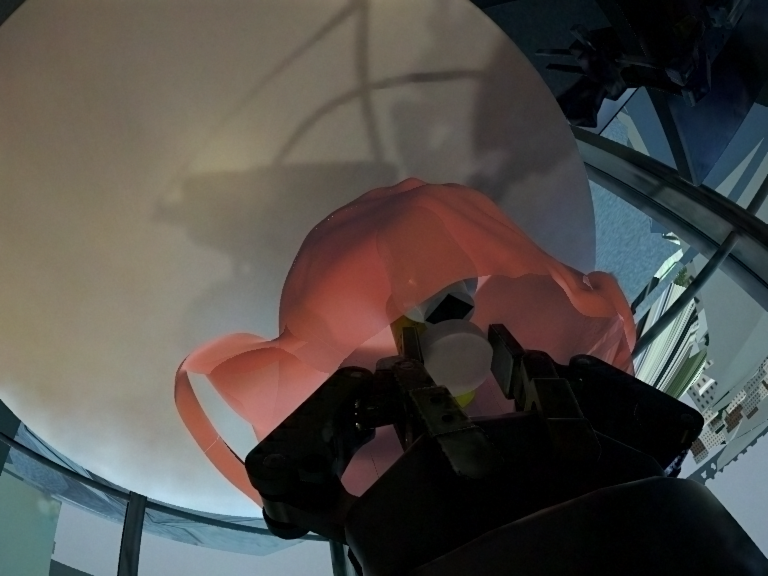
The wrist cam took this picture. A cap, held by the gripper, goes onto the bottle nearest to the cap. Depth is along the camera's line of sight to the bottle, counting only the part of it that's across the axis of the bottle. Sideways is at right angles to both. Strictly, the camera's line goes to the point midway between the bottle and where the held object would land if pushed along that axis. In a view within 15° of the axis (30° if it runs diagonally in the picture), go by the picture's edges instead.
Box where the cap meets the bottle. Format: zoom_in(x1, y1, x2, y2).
zoom_in(330, 250, 490, 410)
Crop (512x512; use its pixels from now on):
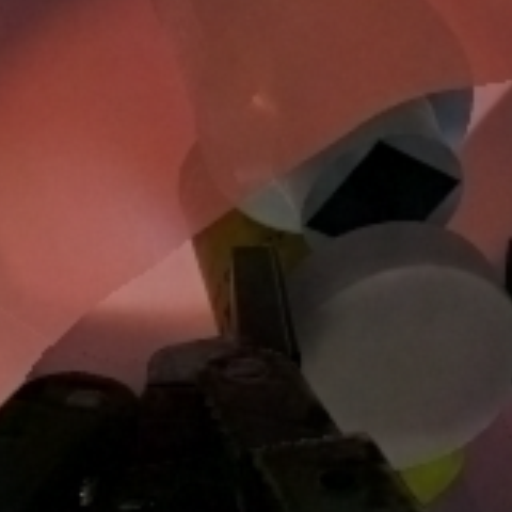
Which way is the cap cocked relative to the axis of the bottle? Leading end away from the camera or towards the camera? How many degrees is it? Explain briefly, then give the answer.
Leading end at [385, 329]
10 mm back along its center line: [400, 366]
If it were straight, that would be at [405, 376]
The difference has a component of 9.3 px towards the camera
At about 3.82 px/mm, that's 9.3 / 3.82 = 2.4 mm
Its back end leans asin(2.4 / 10) = 14° that way, so its leading end points away from the camera
Final answer: away, 14 degrees
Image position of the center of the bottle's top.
[383, 204]
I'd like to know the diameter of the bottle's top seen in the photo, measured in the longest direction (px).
173 px
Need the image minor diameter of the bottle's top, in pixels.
120 px
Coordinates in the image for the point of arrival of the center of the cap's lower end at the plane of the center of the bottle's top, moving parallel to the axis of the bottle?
[335, 217]
